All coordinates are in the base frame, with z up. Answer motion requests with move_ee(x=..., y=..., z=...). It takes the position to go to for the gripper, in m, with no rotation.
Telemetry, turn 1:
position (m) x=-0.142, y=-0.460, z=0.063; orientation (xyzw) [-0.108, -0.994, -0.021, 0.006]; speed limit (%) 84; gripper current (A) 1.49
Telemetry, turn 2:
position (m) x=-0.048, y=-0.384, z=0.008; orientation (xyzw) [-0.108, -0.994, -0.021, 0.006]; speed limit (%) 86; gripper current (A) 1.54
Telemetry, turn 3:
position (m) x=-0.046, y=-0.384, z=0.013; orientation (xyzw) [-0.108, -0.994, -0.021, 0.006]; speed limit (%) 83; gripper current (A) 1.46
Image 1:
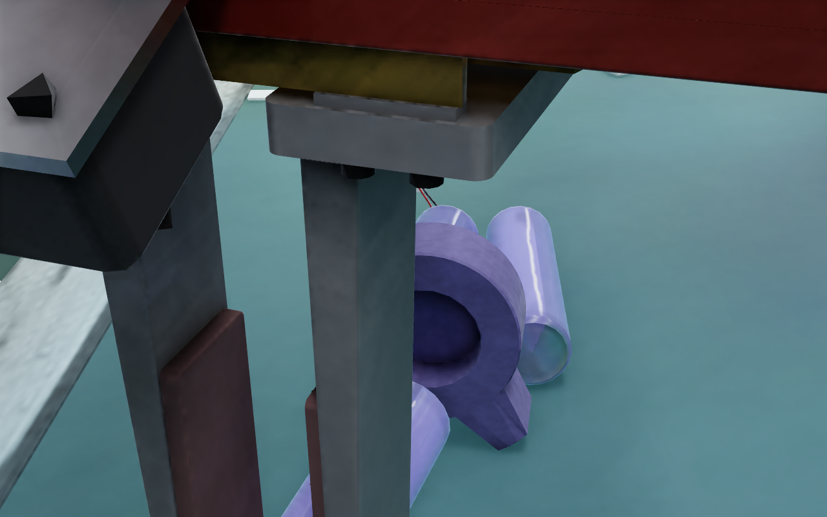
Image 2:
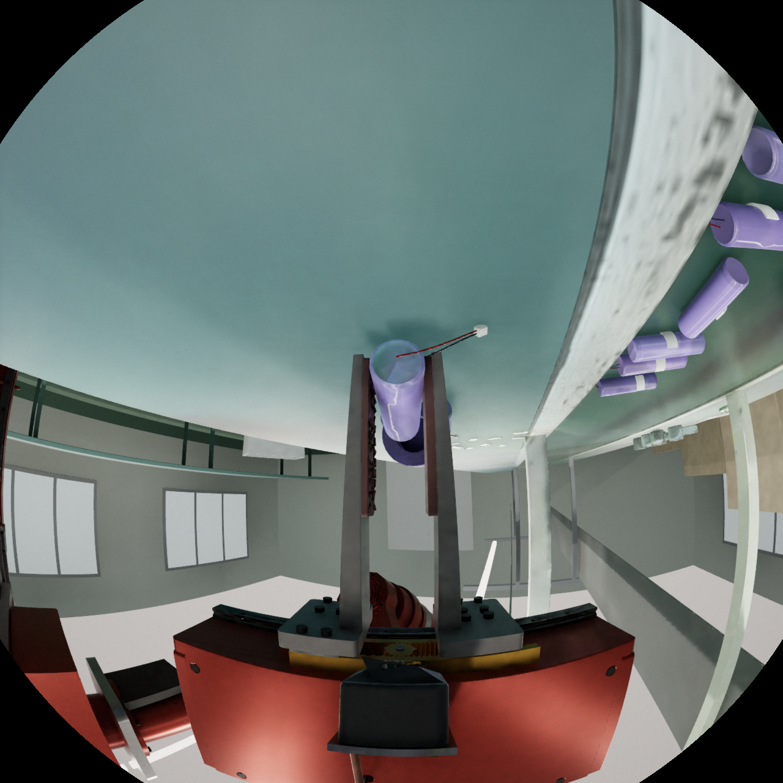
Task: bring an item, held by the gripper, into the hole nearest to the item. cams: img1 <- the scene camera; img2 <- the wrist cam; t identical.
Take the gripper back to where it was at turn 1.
move_ee(x=-0.142, y=-0.460, z=0.063)
